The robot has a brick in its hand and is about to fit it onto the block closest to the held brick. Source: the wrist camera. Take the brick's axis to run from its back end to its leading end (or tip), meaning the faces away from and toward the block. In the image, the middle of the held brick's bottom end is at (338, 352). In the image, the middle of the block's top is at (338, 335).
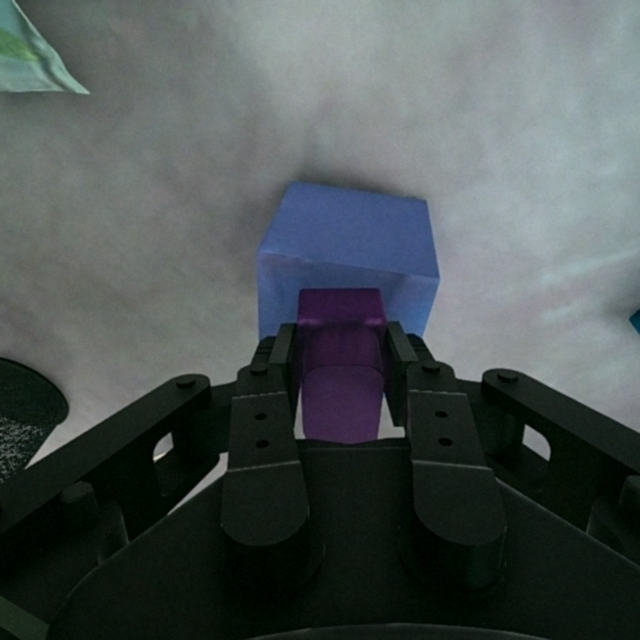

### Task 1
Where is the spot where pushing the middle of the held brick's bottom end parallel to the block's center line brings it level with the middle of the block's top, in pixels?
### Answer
(339, 343)
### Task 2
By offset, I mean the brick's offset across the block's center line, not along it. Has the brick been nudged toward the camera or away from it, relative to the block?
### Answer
Away from it
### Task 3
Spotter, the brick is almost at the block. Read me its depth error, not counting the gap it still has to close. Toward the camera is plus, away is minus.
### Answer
-4.2 mm
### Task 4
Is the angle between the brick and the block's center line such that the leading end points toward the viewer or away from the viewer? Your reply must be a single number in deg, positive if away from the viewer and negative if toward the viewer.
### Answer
1
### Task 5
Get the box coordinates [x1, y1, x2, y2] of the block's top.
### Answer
[255, 250, 443, 402]
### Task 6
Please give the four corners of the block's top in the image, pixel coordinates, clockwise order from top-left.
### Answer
(255, 250), (443, 275), (403, 402), (258, 381)
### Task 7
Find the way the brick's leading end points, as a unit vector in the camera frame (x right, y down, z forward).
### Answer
[0.00, -0.61, 0.79]
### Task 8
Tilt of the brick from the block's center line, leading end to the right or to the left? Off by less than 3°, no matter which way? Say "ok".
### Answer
left
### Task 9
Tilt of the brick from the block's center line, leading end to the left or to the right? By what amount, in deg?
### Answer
7° left
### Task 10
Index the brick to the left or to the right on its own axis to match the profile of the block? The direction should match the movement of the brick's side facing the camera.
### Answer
right
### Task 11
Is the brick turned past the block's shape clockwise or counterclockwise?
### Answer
counterclockwise
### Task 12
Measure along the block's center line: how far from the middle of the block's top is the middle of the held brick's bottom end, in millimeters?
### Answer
5.5 mm
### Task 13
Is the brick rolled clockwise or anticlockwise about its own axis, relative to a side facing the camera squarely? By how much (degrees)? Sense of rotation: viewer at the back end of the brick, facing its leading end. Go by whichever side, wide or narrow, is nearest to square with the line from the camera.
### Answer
3° clockwise
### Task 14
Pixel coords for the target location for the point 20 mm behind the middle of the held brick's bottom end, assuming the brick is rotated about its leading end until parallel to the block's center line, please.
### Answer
(333, 389)
